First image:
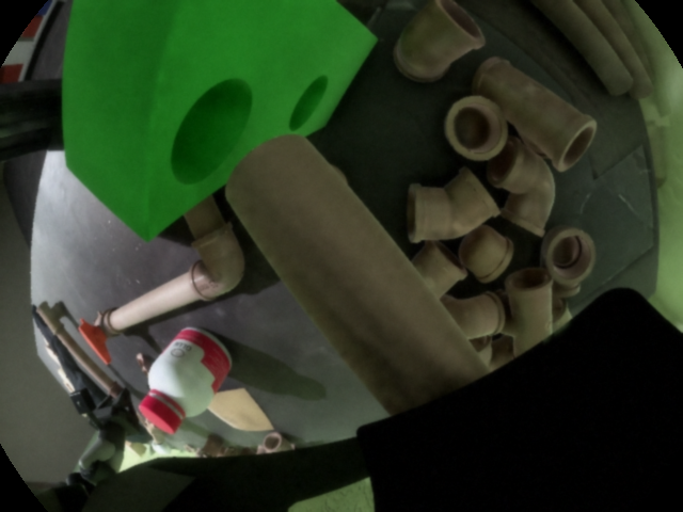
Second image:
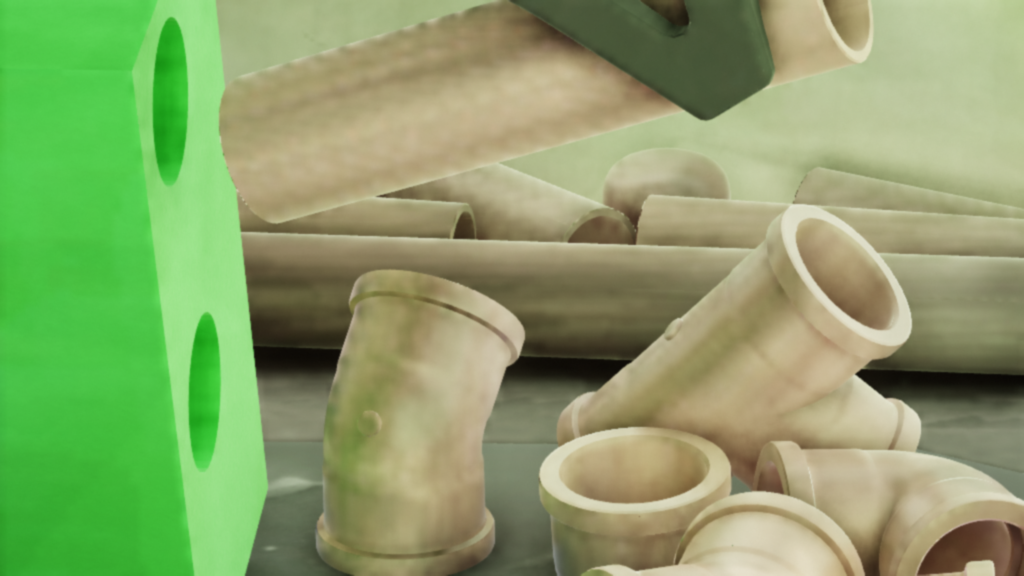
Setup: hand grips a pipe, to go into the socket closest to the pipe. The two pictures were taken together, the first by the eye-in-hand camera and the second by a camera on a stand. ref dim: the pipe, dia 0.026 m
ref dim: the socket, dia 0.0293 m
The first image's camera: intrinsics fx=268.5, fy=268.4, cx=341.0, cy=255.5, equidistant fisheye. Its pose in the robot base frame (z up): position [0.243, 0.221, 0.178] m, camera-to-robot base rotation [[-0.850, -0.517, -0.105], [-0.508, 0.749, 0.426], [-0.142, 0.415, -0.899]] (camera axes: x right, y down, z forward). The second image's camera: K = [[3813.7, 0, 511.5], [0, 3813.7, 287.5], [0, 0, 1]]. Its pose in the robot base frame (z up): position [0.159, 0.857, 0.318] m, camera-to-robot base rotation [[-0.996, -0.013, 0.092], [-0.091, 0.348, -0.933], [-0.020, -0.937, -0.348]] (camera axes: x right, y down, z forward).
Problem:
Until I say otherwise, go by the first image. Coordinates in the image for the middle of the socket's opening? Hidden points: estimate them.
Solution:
(214, 133)
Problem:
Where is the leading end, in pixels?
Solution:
(269, 172)
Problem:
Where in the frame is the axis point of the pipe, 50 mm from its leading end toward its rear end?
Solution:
(392, 331)
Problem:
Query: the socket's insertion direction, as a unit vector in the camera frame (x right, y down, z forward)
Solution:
[-0.83, -0.54, -0.12]
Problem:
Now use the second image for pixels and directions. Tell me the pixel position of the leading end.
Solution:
(258, 150)
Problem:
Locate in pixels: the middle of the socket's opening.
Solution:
(170, 102)
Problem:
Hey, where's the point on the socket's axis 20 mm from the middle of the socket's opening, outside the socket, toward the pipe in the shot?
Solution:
(285, 104)
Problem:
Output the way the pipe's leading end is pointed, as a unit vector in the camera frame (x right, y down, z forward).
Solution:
[-0.88, 0.23, 0.41]
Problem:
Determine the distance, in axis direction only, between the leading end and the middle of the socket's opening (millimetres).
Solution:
16 mm
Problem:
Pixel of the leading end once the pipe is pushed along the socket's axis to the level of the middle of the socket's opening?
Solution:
(168, 148)
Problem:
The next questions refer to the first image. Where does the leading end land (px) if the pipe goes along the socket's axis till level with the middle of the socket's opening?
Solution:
(224, 144)
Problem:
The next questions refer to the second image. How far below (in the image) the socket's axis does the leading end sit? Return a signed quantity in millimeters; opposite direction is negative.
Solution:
8
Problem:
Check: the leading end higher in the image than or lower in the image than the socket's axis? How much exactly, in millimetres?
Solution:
Lower, 8 mm
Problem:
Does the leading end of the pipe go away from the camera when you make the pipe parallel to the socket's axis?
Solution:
No
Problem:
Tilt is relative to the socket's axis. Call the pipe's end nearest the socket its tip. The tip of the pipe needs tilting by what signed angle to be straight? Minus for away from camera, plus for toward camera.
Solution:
+18°
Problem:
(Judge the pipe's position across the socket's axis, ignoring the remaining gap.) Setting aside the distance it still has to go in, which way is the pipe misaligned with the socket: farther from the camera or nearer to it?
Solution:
Nearer
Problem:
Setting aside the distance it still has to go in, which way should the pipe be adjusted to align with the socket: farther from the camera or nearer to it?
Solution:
Farther
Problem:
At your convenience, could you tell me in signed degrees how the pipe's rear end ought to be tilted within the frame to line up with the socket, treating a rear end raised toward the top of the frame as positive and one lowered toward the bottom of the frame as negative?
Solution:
-15°
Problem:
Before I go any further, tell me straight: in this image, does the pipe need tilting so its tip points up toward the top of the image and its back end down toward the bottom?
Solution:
Yes
